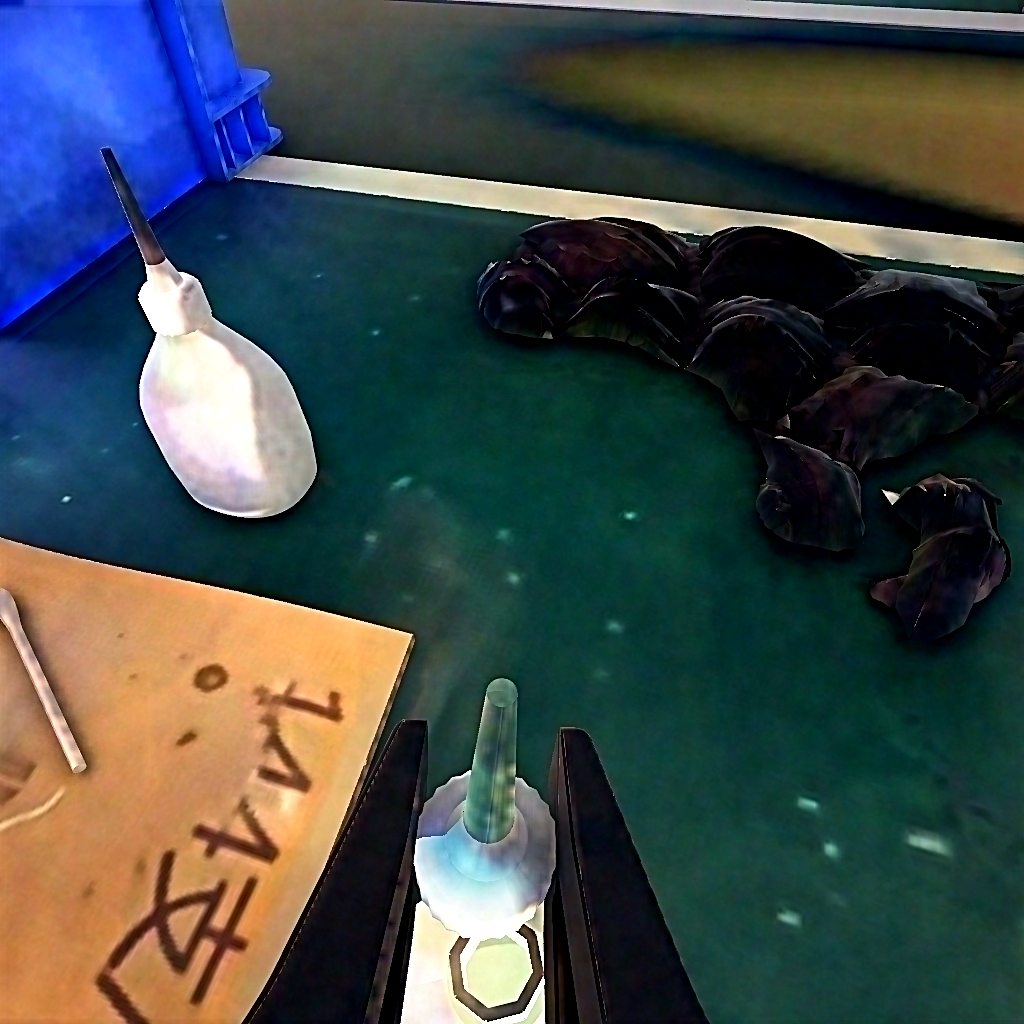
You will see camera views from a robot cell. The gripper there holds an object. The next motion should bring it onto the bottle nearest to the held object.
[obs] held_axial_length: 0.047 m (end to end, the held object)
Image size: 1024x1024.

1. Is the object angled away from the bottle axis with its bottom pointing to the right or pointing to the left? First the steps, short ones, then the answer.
Bottom at (483, 863)
30 mm back along its center line: (492, 775)
If it were straight, that would be at (460, 770)
The difference has a component of 32.3 px to the right
At about 11.24 px/mm, that's 32.3 / 11.24 = 2.9 mm
Its top leans asin(2.9 / 30) = 6° that way, so its bottom points to the left
So: left

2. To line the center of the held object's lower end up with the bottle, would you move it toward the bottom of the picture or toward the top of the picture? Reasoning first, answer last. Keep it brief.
Bottom at (483, 863), bottle at (495, 964)
Gap along the axis ≈ 14.4 mm
Pushed straight on, it lands at (490, 893)
Its miss has a component of 70.7 px toward the top of the picture
Scale that way ≈ 8.6 px/mm
Offset = 70.7 / 8.6 = 8.2 mm
So: down

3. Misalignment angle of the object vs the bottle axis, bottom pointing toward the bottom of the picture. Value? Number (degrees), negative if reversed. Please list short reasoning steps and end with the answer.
Bottom at (483, 863)
30 mm back along its center line: (492, 775)
If it were straight, that would be at (460, 770)
The difference has a component of 4.8 px toward the bottom of the picture
At about 11.21 px/mm, that's 4.8 / 11.21 = 0.4 mm
Its top leans asin(0.4 / 30) = 1° that way, so its bottom points toward the top of the picture
So: -1

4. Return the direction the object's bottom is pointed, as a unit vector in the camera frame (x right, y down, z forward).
[-0.06, 0.63, 0.77]
